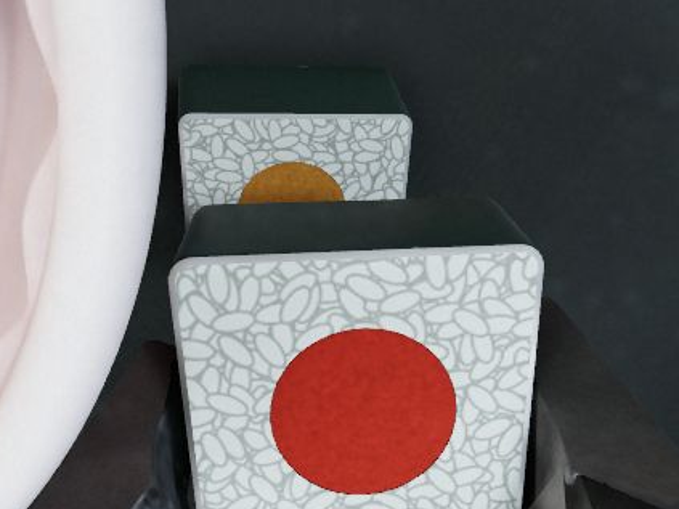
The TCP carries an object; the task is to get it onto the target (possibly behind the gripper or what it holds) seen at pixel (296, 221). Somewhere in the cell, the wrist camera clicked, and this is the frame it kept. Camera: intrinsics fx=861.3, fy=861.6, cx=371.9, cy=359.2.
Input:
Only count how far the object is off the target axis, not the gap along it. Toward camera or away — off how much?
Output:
4.4 mm toward the camera.
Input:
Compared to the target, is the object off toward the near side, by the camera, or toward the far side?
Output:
Toward the near side, 4.4 mm.
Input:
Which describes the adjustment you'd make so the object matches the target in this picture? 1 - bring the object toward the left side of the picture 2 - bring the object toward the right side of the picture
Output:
1
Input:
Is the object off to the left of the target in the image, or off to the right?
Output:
It's off to the right.
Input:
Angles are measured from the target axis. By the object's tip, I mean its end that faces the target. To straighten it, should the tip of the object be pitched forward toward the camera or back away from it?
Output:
The tip should be pitched forward toward the camera.
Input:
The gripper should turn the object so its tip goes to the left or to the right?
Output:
So the tip goes to the left.
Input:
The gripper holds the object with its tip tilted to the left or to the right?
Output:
The tip is tilted to the right.
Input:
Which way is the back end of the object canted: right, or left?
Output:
It's canted left.
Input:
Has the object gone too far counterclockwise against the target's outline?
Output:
Yes
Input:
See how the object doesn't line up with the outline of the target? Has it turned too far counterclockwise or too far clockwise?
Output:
counterclockwise
